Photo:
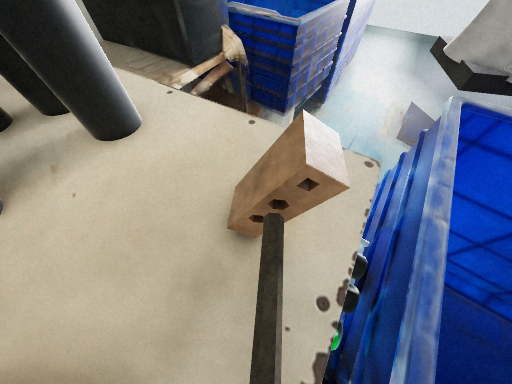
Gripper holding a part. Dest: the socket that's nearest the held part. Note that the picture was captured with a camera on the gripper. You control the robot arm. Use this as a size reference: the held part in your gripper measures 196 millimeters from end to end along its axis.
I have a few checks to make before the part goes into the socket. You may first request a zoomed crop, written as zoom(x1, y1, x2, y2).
zoom(200, 130, 350, 280)
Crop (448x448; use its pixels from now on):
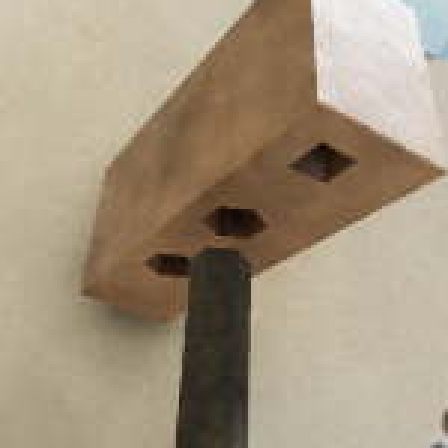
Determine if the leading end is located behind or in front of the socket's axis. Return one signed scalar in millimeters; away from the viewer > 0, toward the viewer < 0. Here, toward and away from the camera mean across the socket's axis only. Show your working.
Leading end at (221, 260), socket at (234, 223)
Gap along the axis ≈ 12.5 mm
Pushed straight in, it lands at (225, 199)
Its miss has a component of 23.1 px toward the viewer
Scale that way ≈ 2.83 px/mm
Offset = 23.1 / 2.83 = 8.2 mm
=> -8.2
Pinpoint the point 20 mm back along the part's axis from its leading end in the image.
(214, 380)
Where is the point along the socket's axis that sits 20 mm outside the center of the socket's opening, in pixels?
(229, 321)
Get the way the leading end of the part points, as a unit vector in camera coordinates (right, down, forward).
[0.10, -0.81, 0.57]
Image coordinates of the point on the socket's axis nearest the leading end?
(231, 282)
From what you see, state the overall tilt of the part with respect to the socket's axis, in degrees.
1 deg
